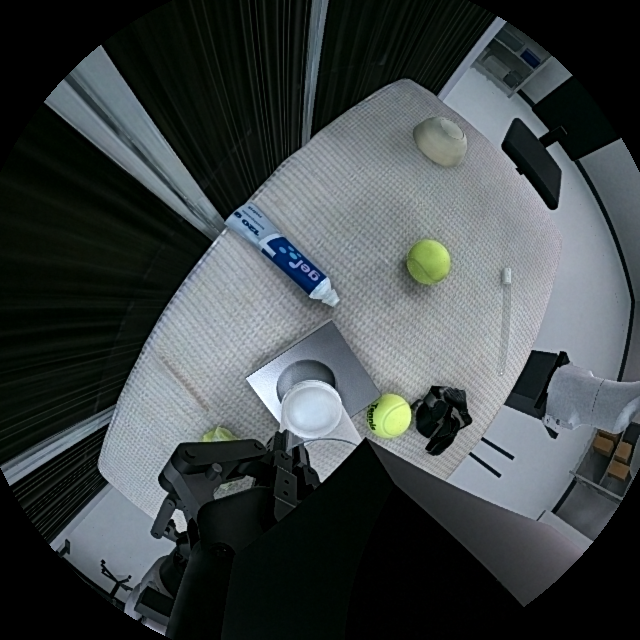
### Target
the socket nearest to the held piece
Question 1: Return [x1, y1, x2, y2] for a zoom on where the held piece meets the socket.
[220, 330, 400, 510]
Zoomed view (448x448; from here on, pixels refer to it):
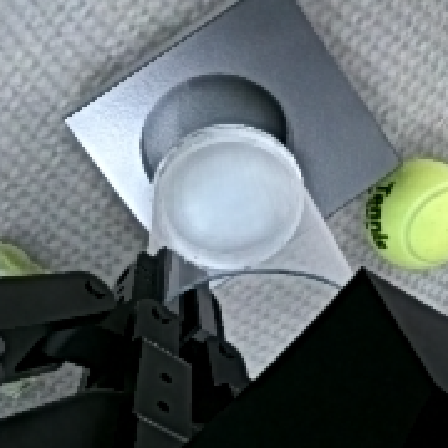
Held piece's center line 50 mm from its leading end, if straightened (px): (235, 237)
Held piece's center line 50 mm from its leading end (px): (236, 239)
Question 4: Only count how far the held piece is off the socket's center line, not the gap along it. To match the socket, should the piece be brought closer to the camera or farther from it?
Closer
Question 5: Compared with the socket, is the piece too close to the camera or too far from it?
Too far
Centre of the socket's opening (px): (217, 148)
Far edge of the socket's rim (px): (230, 217)
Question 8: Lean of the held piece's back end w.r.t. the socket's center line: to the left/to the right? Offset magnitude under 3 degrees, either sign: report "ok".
ok
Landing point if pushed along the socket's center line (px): (226, 189)
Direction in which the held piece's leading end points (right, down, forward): [-0.10, -0.04, 0.99]
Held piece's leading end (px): (227, 195)
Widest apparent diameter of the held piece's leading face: 151 px
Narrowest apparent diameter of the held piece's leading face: 136 px
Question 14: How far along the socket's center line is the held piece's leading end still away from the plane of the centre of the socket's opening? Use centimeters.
Can't tell exactly at this size: probably 0.00 to 3.30 cm. A closer look would help.
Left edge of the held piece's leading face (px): (152, 207)
